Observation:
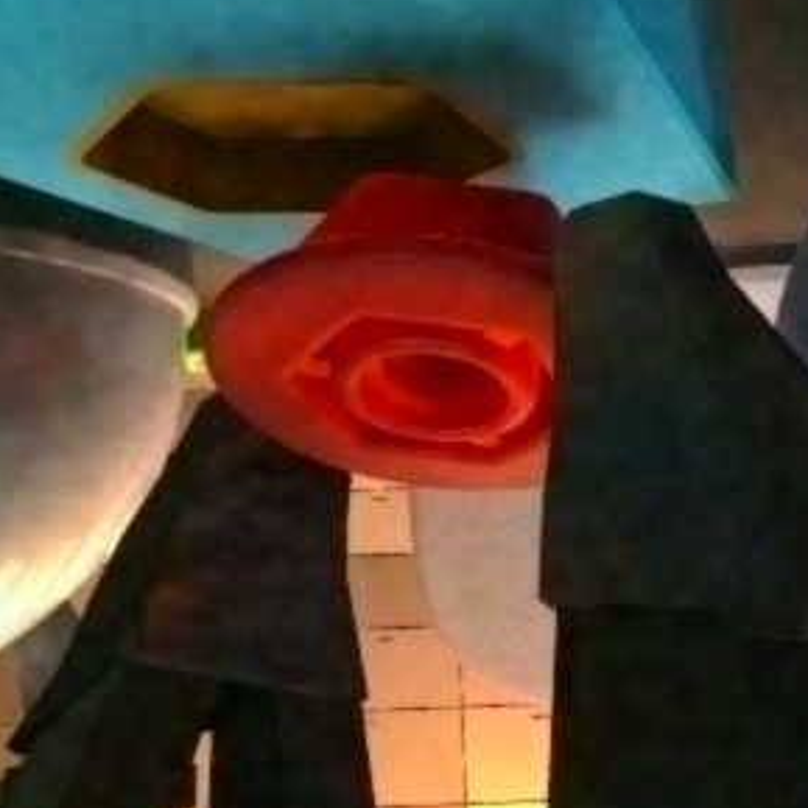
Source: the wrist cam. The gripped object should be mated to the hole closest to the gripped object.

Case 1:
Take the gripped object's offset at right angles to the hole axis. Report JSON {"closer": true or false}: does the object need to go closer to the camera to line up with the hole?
{"closer": true}
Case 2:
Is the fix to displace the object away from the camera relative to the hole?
No
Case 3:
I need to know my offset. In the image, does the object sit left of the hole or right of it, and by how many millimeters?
Right of it, 12.0 mm
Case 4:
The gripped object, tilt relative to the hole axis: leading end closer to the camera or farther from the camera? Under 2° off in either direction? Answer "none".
Farther
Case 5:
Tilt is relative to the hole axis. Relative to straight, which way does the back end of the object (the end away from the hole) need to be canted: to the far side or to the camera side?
Far side
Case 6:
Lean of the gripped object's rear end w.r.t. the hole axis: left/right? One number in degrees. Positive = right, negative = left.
-10
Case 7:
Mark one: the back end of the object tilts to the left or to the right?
left
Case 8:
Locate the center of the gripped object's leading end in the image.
(448, 271)
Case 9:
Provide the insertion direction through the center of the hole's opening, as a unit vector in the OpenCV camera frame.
[-0.04, -0.98, 0.18]
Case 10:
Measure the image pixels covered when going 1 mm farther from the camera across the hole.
4.3
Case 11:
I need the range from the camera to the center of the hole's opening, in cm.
8.3 cm
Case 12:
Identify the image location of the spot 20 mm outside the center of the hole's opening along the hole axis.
(303, 412)
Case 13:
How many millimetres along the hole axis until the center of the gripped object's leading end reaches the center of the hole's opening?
7.7 mm
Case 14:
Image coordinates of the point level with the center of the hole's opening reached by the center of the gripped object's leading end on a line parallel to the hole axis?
(445, 185)
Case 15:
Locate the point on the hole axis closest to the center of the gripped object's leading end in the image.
(301, 254)
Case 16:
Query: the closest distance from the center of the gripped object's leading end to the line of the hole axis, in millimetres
14.1 mm
